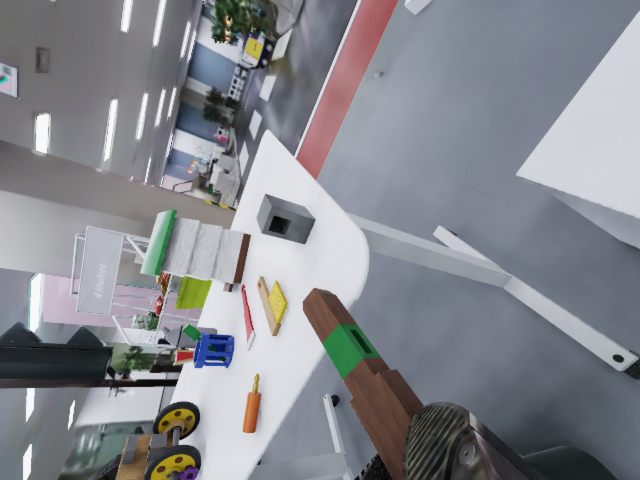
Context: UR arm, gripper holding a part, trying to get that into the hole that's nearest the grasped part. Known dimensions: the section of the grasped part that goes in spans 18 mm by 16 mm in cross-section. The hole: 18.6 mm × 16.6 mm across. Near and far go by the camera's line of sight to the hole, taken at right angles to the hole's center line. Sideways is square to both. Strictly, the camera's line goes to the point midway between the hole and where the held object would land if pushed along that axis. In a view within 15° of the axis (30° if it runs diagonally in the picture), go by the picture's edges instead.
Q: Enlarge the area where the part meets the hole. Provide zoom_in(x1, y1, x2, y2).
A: zoom_in(170, 140, 400, 370)
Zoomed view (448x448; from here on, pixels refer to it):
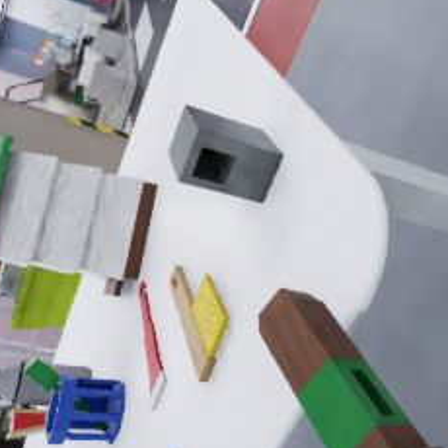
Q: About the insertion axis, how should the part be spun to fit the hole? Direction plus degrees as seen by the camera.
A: CCW 12°
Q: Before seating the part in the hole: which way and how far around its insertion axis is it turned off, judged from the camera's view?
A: clockwise 12°
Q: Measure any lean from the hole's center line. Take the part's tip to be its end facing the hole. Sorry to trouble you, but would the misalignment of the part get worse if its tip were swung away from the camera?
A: No
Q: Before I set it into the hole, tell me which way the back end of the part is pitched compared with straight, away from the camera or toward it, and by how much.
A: Away from the camera by 15°
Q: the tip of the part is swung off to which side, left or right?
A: left
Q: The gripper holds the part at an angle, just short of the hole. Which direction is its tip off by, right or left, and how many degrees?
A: Left, 5 degrees
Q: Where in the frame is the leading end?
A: (283, 303)
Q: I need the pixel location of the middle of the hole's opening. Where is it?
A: (214, 166)
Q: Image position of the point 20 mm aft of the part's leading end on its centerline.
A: (314, 351)
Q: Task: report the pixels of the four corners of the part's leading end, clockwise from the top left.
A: (279, 285), (310, 292), (287, 320), (255, 316)
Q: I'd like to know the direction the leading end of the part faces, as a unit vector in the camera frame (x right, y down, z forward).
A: [-0.48, -0.58, 0.66]
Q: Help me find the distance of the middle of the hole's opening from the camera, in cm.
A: 27.0 cm
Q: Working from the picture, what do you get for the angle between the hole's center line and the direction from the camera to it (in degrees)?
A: 26°
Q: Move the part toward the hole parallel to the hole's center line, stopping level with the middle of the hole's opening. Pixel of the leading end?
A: (213, 166)
